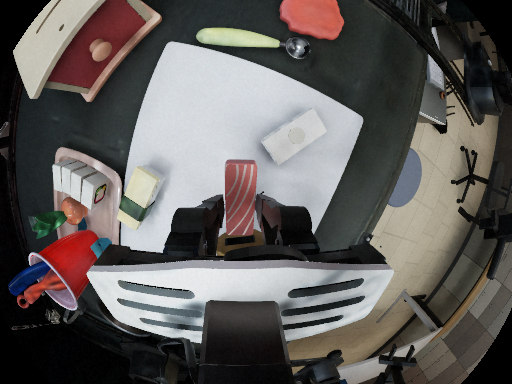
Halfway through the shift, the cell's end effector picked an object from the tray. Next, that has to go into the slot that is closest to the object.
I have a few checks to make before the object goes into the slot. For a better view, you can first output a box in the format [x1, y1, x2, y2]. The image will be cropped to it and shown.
[170, 110, 320, 260]
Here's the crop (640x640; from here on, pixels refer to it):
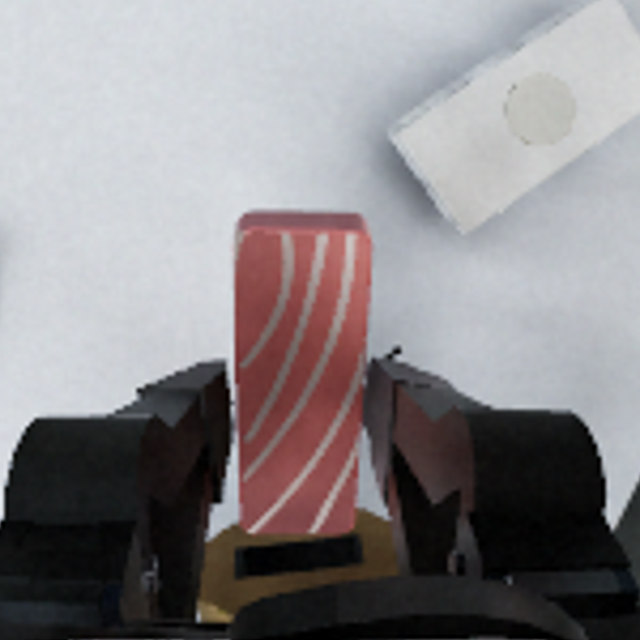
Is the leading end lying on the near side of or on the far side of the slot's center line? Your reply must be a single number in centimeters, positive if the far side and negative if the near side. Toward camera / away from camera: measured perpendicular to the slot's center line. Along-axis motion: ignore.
-0.5
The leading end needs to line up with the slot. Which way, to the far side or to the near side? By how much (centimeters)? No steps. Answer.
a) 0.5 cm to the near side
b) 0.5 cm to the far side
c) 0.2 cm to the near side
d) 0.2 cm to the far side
b
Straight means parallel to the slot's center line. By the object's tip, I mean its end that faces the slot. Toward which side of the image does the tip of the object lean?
Left
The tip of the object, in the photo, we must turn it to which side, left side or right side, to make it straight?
right
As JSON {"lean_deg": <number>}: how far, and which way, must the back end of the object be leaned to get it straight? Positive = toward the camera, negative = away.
{"lean_deg": -12}
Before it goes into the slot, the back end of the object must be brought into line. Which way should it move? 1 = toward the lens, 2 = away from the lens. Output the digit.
2
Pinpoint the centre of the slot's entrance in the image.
(298, 556)
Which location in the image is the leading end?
(297, 520)
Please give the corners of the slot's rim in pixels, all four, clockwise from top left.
(242, 549), (353, 535), (357, 563), (240, 577)
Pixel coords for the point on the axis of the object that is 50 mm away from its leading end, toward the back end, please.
(300, 334)
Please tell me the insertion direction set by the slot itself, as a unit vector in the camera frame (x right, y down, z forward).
[0.09, 0.94, 0.32]
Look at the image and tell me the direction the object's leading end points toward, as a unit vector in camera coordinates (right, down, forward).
[-0.06, 0.87, 0.49]
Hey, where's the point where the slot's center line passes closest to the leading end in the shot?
(290, 511)
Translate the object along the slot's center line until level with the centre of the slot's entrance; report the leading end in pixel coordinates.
(304, 566)
